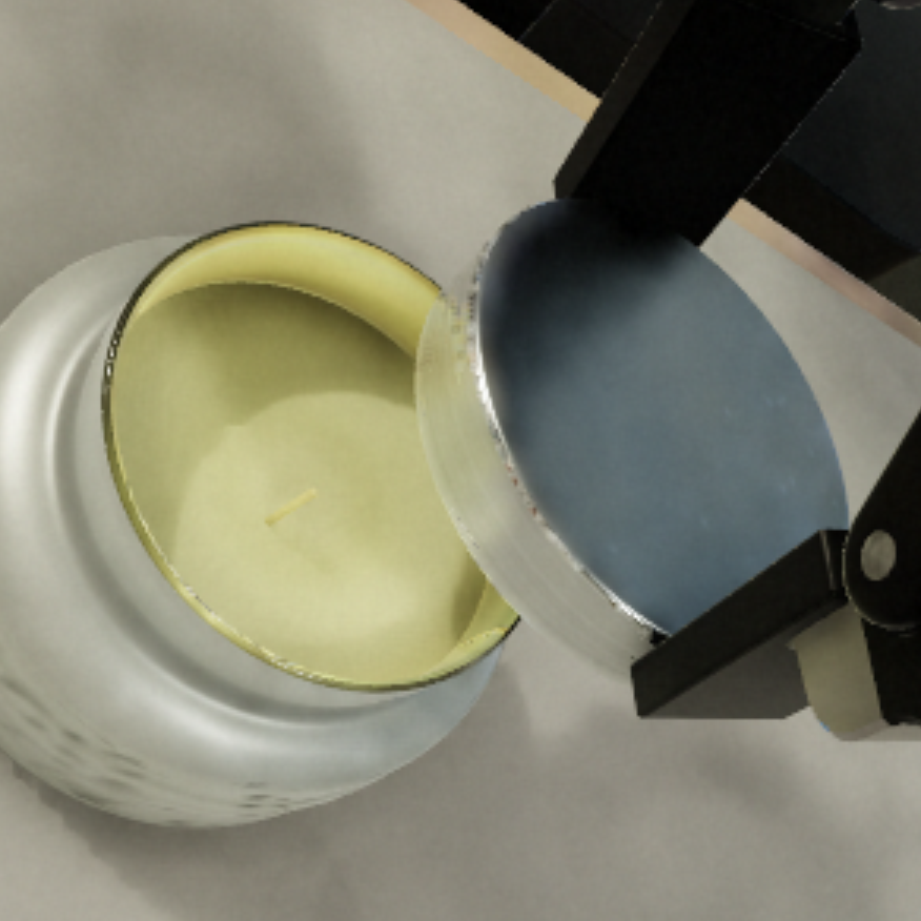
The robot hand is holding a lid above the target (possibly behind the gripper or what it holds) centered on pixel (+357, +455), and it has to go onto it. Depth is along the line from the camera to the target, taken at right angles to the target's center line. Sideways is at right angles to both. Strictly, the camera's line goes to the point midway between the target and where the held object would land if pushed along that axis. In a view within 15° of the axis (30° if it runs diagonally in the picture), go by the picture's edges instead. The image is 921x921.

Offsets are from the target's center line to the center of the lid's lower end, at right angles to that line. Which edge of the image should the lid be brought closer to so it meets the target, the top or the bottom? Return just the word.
top
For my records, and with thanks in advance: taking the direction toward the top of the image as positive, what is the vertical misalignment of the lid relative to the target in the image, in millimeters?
-18.8 mm
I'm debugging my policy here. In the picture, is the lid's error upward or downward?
Downward
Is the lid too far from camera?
Yes
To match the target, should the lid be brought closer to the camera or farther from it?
Closer
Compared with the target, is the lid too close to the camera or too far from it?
Too far
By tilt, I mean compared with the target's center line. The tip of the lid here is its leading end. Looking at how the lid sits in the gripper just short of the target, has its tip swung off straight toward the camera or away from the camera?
Its tip has swung 7° toward the camera.
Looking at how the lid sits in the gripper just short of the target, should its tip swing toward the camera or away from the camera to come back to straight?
Its tip should swing 7° away from the camera.
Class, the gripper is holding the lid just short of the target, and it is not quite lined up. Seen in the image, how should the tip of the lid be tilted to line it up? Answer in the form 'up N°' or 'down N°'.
up 6°
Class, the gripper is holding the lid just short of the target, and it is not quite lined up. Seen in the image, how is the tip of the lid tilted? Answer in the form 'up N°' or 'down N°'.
down 6°
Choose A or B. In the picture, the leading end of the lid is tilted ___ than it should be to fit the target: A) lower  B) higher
A
